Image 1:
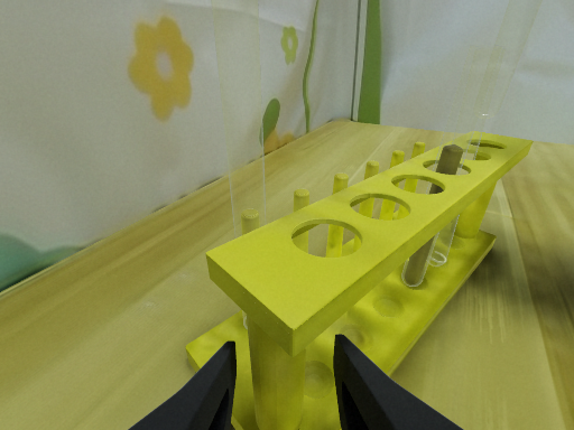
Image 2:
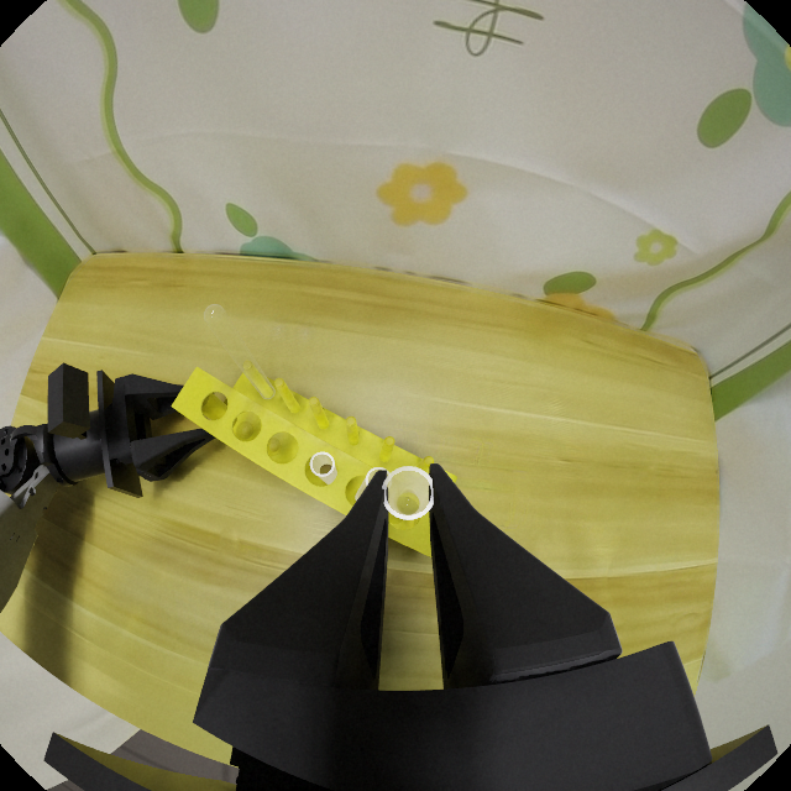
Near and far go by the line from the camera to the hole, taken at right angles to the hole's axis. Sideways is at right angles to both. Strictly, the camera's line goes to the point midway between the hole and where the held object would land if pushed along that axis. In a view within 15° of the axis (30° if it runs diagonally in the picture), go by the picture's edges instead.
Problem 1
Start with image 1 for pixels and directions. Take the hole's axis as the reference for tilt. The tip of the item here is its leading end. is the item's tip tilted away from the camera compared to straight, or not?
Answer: yes
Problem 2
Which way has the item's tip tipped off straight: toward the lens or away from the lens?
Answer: Away from the lens, by 6°.
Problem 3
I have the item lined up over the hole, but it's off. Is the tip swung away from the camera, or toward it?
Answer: Away from the camera.
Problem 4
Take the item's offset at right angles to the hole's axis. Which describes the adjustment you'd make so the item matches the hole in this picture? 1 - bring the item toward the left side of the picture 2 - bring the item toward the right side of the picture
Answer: 2
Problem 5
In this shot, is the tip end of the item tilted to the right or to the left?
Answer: It's tilted to the left.
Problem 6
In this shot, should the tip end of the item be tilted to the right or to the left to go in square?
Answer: It should be tilted to the right.
